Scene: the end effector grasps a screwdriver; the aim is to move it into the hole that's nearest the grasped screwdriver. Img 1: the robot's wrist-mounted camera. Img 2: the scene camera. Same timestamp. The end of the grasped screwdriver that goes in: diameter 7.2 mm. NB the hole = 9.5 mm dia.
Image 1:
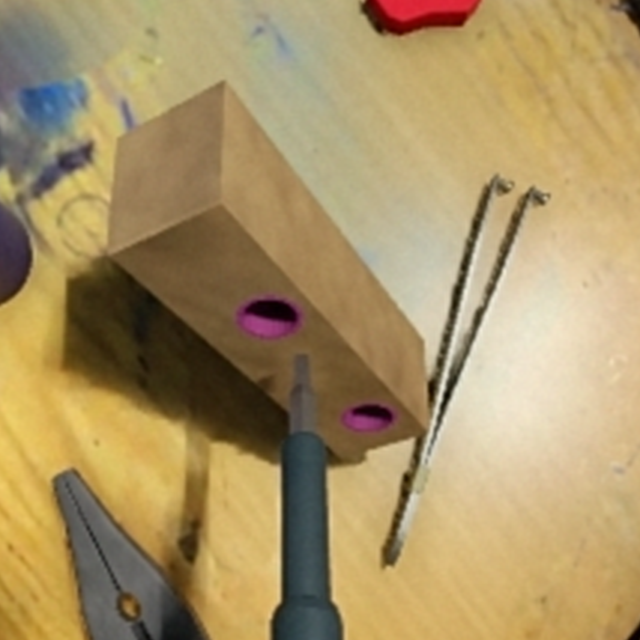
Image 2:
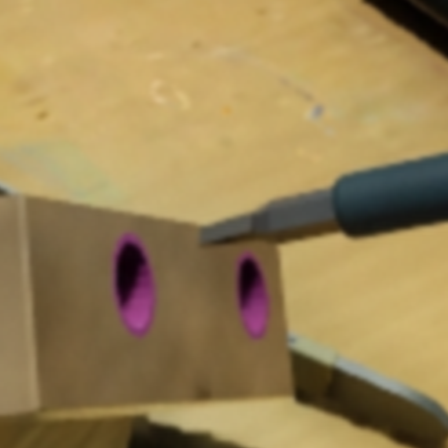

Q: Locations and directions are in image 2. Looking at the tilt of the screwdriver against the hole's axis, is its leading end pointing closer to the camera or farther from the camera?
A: farther
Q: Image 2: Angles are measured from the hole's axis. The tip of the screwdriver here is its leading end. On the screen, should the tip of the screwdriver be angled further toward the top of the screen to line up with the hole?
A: Yes
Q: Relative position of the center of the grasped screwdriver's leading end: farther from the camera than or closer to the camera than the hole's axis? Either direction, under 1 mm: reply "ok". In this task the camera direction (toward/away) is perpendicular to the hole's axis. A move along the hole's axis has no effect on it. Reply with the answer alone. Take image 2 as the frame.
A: farther
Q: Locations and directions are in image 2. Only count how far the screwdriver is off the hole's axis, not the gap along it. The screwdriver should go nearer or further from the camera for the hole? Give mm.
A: Nearer, 3.3 mm.
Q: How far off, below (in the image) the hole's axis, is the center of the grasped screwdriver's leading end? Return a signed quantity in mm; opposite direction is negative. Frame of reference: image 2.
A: -4.2
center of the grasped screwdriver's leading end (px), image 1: (301, 354)
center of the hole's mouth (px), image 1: (269, 318)
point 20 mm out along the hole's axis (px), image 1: (268, 420)
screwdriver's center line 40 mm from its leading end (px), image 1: (305, 571)
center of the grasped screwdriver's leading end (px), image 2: (200, 236)
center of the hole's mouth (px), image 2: (134, 284)
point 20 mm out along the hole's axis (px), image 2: (302, 262)
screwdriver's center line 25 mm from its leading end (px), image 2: (407, 195)
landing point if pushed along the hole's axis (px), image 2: (141, 245)
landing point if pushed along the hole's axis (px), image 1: (301, 318)
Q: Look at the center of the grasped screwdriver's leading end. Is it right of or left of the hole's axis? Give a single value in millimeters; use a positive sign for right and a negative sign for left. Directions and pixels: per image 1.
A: 5.3
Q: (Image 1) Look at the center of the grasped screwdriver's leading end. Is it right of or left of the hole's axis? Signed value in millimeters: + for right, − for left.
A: 5.3
